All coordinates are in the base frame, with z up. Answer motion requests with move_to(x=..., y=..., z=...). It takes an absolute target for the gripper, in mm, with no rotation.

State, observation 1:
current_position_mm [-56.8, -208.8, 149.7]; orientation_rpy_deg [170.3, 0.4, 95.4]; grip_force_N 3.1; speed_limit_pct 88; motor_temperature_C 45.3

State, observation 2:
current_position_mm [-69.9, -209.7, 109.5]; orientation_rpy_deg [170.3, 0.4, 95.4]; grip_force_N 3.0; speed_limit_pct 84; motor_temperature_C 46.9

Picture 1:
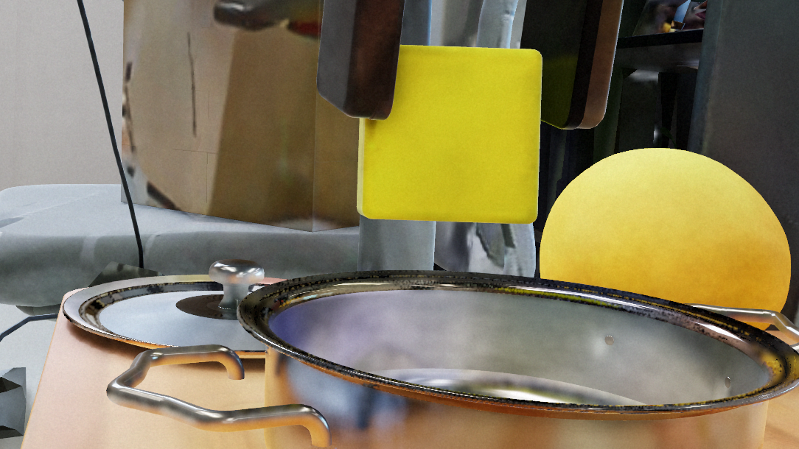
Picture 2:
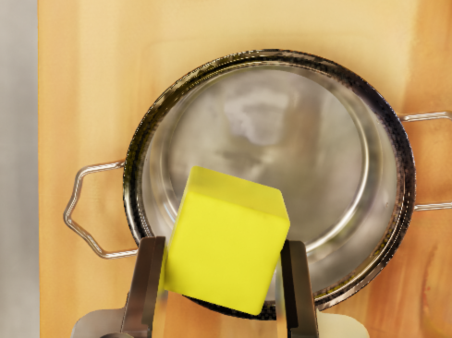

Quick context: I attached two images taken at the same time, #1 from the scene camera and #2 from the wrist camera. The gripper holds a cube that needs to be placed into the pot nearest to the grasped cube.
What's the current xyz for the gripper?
[-69.9, -209.7, 109.5]

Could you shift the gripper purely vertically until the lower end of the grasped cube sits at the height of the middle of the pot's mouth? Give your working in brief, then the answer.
Now at [-69.9, -209.7, 109.5]
Move by [0.0, 0.0, -18.7]
x: -69.9 + 0.0 = -69.9
y: -209.7 + 0.0 = -209.7
z: 109.5 - 18.7 = 90.8
Answer: move_to(x=-69.9, y=-209.7, z=90.8)

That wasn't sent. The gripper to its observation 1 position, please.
move_to(x=-56.8, y=-208.8, z=149.7)

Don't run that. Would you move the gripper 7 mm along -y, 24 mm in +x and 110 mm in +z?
move_to(x=-45.9, y=-216.7, z=219.5)
